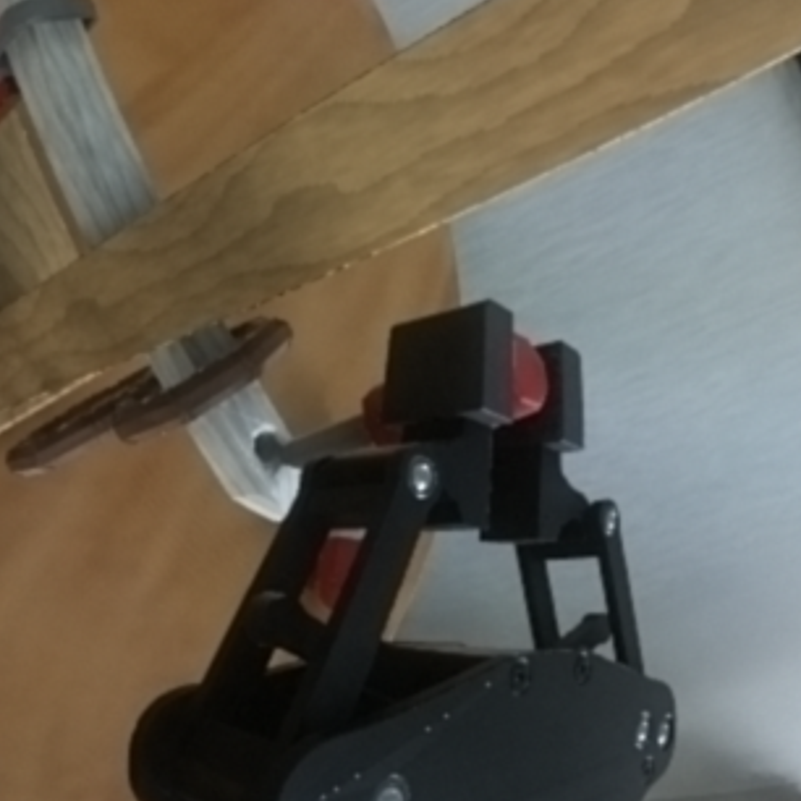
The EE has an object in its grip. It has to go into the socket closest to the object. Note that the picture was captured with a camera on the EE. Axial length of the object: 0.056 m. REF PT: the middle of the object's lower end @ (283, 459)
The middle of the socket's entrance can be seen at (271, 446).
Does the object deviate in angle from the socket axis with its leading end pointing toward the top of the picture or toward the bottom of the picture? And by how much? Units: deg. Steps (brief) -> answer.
Leading end at (283, 459)
50 mm back along its center line: (495, 379)
If it were straight, that would be at (501, 404)
The difference has a component of 25.3 px toward the top of the picture
At about 6.26 px/mm, that's 25.3 / 6.26 = 4.0 mm
Its rear end leans asin(4.0 / 50) = 5° that way, so its leading end points toward the bottom of the picture
Answer: Down, 5 degrees

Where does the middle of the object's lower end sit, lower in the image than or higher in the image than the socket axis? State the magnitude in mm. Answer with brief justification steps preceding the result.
Leading end at (283, 459), socket at (271, 446)
Gap along the axis ≈ 4.6 mm
Pushed straight in, it lands at (267, 462)
Its miss has a component of 15.1 px toward the bottom of the picture
Scale that way ≈ 4.9 px/mm
Offset = 15.1 / 4.9 = 3.1 mm
Answer: Lower, 3.1 mm

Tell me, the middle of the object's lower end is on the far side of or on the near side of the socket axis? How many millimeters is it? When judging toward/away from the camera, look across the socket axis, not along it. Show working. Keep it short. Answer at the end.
Leading end at (283, 459), socket at (271, 446)
Gap along the axis ≈ 4.6 mm
Pushed straight in, it lands at (267, 462)
Its miss has a component of 7.3 px to the near side
Scale that way ≈ 3.62 px/mm
Offset = 7.3 / 3.62 = 2.0 mm
Answer: Near side, 2.0 mm

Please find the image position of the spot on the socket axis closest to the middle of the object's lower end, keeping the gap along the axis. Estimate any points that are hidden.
(286, 443)

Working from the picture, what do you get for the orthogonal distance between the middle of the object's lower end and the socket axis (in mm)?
3.7 mm
